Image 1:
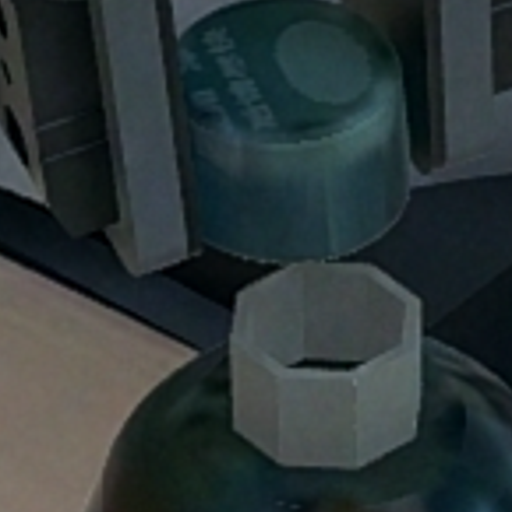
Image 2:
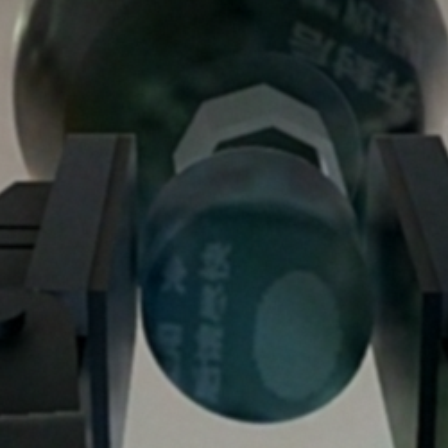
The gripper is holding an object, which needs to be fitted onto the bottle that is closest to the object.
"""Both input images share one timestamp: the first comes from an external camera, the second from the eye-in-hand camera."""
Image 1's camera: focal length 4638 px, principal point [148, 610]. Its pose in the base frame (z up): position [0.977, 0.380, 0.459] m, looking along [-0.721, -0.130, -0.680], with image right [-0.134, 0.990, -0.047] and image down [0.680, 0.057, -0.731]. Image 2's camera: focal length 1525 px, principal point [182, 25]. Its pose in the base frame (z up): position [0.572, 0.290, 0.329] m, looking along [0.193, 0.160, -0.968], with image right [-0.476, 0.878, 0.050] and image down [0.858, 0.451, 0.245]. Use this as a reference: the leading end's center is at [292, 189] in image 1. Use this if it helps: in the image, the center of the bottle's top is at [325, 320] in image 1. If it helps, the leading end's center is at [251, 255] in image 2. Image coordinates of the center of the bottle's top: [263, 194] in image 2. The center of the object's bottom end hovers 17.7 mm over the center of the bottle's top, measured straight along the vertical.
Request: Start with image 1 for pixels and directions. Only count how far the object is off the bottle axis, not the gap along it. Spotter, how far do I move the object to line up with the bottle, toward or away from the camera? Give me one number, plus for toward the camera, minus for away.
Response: -1.2 mm

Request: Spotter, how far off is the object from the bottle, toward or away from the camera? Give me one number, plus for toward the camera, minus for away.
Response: +1.2 mm

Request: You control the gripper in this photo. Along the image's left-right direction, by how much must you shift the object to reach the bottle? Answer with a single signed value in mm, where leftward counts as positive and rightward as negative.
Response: -2.9 mm

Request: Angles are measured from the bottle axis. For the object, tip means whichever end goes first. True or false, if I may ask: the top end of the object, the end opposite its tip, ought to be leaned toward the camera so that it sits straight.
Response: False

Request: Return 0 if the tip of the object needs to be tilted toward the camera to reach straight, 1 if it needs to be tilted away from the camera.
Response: 0

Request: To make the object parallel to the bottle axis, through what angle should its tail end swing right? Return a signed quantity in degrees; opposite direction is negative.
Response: +3

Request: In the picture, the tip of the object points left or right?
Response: right
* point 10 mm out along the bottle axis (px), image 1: [323, 242]
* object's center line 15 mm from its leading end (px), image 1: [281, 69]
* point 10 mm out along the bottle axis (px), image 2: [272, 227]
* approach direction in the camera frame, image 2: [-0.05, -0.25, 0.97]
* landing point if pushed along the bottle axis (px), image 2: [237, 195]
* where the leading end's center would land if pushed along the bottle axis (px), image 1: [297, 328]

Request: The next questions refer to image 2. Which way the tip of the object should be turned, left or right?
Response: It should be turned to the left.

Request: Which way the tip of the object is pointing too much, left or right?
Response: It points too much to the right.
